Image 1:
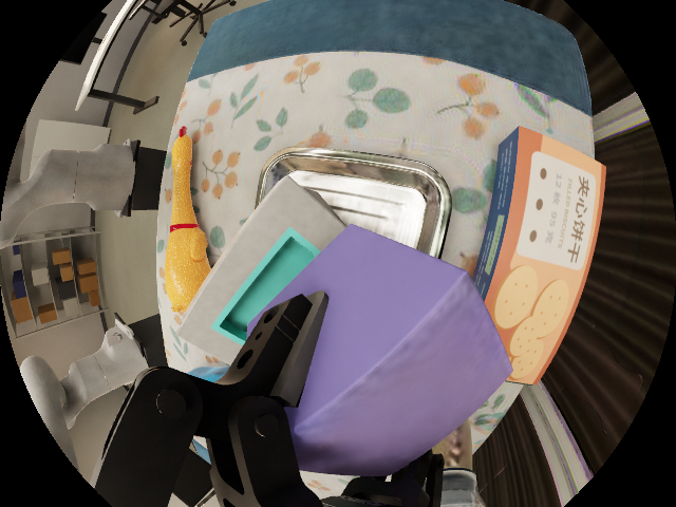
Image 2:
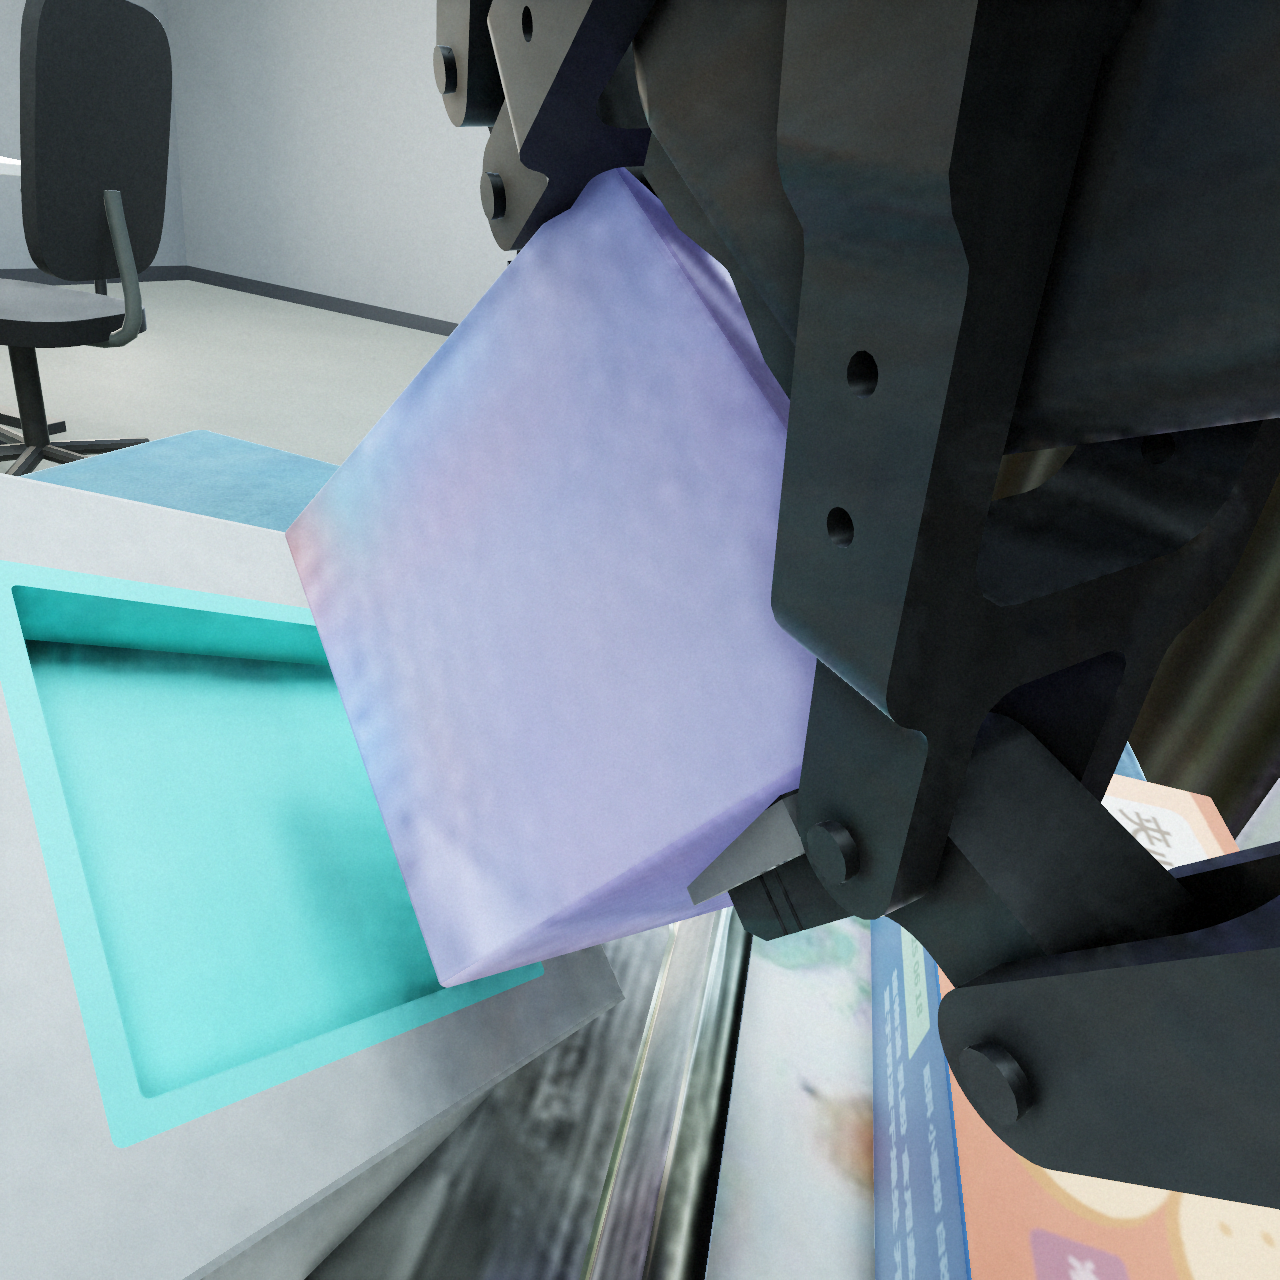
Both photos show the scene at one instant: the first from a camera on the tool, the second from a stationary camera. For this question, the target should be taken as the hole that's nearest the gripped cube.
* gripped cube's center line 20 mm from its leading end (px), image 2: (617, 674)
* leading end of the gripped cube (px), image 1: (345, 315)
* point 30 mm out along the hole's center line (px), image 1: (312, 337)
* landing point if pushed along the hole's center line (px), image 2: (407, 823)
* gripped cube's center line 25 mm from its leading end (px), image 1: (364, 343)
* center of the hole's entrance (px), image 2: (306, 799)
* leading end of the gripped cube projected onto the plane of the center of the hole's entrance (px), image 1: (325, 294)
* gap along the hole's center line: 31 mm
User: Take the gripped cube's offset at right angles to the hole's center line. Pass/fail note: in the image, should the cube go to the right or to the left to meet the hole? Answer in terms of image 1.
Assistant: To the left
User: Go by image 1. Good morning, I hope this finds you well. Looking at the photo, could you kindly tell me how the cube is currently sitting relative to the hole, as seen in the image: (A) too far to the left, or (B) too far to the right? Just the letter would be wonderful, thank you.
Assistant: B
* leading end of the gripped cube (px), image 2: (533, 739)
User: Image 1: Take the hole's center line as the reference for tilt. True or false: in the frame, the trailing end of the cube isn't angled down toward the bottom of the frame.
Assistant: False
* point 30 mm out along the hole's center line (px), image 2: (432, 707)
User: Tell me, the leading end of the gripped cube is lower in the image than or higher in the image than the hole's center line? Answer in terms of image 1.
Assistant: higher
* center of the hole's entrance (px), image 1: (298, 313)
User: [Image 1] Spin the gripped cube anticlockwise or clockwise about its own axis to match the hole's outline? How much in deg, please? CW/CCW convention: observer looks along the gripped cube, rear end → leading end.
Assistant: 4° anticlockwise
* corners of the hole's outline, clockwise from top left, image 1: (286, 232), (369, 297), (309, 372), (219, 326)
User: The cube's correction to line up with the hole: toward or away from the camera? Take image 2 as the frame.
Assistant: Toward
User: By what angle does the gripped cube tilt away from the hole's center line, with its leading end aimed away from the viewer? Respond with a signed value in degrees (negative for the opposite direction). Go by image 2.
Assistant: +4
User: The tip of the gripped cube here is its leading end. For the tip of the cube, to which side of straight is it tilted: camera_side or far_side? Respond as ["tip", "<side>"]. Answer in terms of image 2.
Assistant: ["tip", "far_side"]
